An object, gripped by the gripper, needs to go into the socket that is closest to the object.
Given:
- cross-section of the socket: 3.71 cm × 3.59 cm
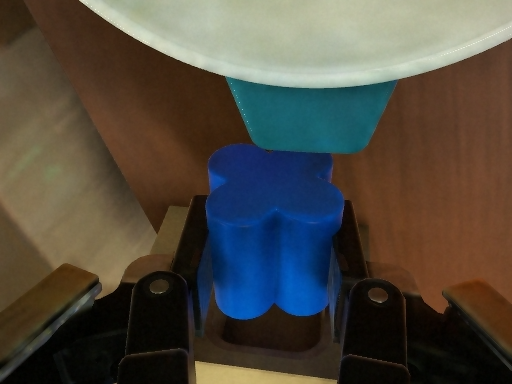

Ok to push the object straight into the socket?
No. Turn the object 12° clockwise, as seen from its rear end. Then push it straight in.
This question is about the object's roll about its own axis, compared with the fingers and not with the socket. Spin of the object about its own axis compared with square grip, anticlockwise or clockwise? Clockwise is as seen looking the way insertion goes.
anticlockwise
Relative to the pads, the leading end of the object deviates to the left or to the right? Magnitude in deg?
0°
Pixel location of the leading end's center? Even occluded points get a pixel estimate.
(271, 273)
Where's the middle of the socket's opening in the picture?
(271, 302)
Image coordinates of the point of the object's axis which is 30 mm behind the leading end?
(272, 205)
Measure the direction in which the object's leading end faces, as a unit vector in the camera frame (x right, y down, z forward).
[0.01, 0.76, 0.65]
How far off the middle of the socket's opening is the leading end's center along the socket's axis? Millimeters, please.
14.7 mm
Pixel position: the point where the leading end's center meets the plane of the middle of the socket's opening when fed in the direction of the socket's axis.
(270, 300)
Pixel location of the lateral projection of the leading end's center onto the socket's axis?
(271, 274)
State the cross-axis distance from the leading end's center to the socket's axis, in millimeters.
0.5 mm
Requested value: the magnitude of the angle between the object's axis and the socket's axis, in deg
0°
